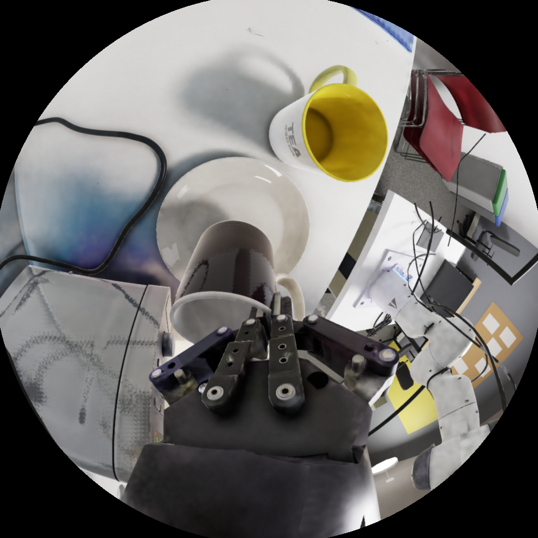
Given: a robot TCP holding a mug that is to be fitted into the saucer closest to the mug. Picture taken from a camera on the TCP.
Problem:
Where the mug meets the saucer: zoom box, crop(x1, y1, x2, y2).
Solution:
crop(100, 130, 360, 390)
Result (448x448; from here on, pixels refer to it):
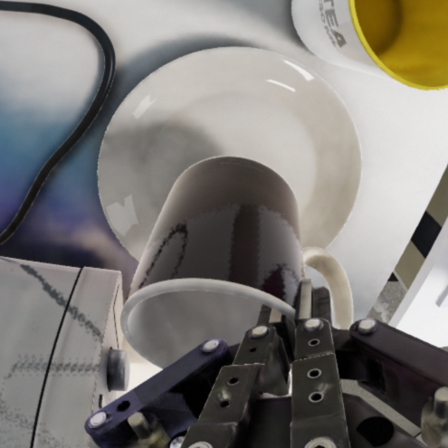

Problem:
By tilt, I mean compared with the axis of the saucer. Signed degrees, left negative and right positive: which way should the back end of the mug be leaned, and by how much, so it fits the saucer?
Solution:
+12°

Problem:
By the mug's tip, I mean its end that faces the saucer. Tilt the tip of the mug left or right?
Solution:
Left

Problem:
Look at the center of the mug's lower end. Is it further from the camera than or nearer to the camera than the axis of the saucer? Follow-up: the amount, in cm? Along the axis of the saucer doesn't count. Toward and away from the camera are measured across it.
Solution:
1.0 cm further

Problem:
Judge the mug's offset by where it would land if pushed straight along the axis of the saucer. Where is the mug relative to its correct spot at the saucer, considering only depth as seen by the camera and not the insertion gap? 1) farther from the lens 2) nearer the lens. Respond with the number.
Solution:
1

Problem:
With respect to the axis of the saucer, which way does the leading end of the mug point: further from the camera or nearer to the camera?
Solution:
Nearer

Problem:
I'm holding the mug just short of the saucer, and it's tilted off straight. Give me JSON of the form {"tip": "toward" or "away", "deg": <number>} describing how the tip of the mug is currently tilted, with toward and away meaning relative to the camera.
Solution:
{"tip": "toward", "deg": 6}
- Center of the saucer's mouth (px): x=233, y=189
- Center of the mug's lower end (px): x=233, y=211
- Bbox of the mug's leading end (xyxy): [170, 154, 297, 256]
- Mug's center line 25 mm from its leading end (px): x=228, y=236
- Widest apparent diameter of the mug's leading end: 128 px
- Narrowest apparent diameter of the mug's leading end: 101 px
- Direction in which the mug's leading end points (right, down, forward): [-0.03, -0.66, 0.75]
